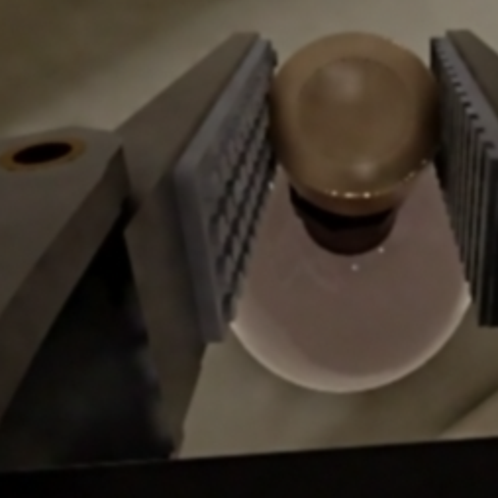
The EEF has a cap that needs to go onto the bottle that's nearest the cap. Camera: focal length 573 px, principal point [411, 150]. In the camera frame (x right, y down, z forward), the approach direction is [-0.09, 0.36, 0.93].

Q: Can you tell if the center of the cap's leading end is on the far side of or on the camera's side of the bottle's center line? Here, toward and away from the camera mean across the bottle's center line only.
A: Far side
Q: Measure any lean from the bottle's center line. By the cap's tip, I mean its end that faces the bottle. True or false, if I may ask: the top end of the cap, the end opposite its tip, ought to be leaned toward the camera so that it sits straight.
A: False
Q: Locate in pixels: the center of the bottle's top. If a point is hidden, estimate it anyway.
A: [348, 170]
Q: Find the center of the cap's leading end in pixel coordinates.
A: [357, 139]
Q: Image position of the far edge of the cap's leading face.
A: [355, 67]
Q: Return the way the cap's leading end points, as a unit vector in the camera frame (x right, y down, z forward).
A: [-0.07, 0.31, 0.95]
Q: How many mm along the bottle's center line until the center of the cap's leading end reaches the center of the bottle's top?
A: 3 mm
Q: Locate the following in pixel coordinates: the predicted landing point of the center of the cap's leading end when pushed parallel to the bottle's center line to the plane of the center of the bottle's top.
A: [357, 145]
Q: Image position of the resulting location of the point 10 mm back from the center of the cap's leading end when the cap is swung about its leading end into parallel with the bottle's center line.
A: [357, 116]
